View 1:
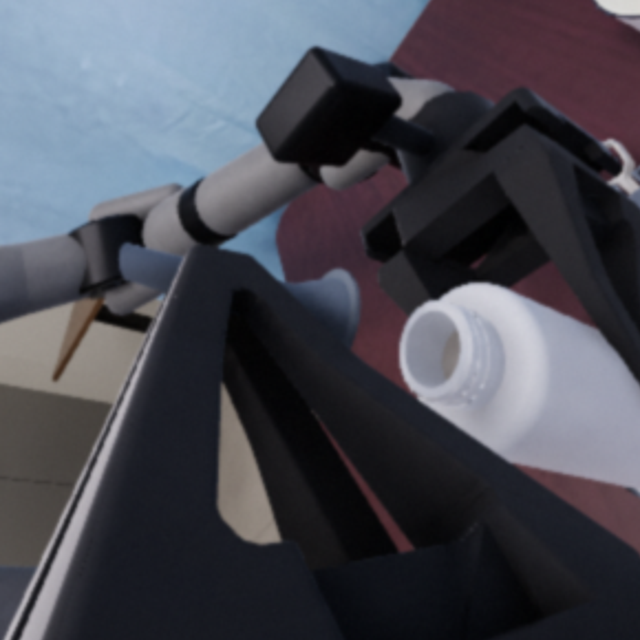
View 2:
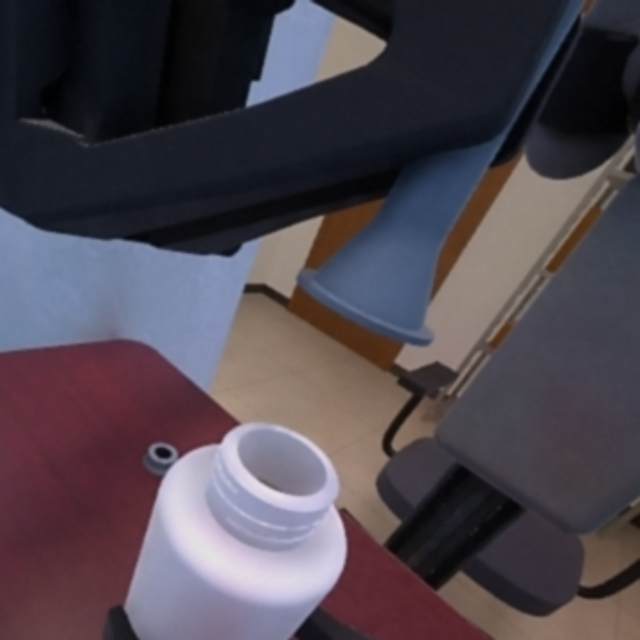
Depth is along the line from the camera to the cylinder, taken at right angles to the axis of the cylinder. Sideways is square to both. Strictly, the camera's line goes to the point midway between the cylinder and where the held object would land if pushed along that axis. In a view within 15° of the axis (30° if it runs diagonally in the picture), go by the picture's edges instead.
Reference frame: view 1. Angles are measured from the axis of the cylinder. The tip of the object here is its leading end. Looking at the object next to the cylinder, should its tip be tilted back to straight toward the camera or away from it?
Its tip should be tilted back away from the camera.
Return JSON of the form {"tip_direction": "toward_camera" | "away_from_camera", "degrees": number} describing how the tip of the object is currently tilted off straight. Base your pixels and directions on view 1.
{"tip_direction": "toward_camera", "degrees": 4}
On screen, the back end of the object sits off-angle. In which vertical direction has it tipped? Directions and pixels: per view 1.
Down
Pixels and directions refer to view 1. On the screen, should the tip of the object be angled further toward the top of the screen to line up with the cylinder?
No
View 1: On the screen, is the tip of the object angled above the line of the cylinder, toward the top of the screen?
Yes
